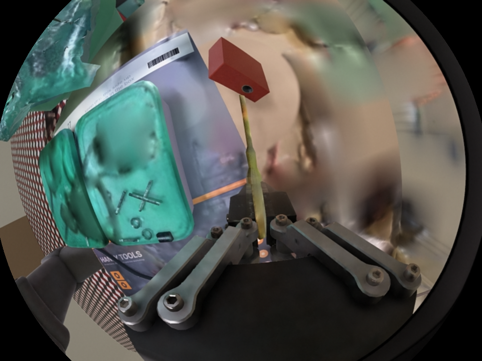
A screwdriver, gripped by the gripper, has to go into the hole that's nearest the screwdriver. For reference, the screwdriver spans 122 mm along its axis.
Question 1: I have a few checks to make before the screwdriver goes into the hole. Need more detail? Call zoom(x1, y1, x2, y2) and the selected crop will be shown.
zoom(200, 50, 300, 150)
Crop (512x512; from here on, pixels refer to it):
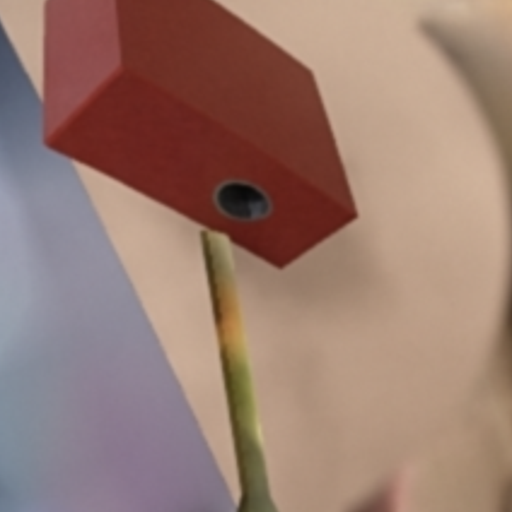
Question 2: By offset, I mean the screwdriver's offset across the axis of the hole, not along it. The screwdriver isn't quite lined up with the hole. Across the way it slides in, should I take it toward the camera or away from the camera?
toward
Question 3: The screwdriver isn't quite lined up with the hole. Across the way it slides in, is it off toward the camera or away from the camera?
away
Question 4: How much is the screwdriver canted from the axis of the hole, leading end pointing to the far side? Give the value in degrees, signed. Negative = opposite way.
-15
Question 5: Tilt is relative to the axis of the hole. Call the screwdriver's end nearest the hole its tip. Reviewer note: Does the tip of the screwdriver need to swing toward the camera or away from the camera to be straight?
The tip needs to swing 15° away from the camera.
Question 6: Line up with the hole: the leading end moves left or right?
right
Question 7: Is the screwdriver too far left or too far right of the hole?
left
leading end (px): (214, 234)
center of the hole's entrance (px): (242, 201)
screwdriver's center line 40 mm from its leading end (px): (247, 456)
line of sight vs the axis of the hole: 45 degrees
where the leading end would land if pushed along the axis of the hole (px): (212, 224)
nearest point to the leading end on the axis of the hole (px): (244, 211)
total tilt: 15 degrees
